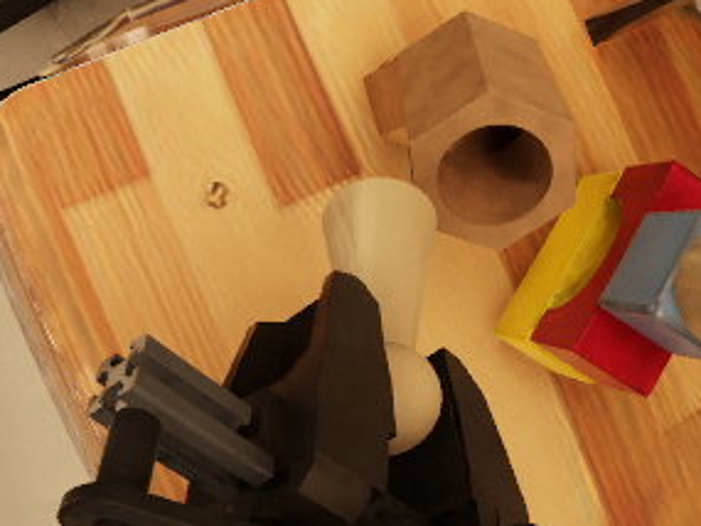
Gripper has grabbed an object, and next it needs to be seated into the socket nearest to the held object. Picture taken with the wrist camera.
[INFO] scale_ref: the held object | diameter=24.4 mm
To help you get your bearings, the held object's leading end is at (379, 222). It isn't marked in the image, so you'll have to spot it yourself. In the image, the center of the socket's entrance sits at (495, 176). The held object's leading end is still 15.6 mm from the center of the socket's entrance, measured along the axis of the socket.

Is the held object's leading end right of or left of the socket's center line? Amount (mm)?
left, 26.6 mm
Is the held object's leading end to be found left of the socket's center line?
yes
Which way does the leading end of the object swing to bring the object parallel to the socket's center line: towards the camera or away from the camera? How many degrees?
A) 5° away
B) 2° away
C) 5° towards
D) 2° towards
A
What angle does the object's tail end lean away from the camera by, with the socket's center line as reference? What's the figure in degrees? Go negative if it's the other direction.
5
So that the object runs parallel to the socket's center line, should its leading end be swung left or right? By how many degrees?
left, 1°
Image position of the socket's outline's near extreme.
(489, 125)
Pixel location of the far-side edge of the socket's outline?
(500, 224)
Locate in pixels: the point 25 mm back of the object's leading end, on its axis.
(380, 303)
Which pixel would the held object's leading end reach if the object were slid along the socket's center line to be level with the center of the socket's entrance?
(377, 183)
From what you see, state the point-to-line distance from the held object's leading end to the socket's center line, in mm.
26.7 mm
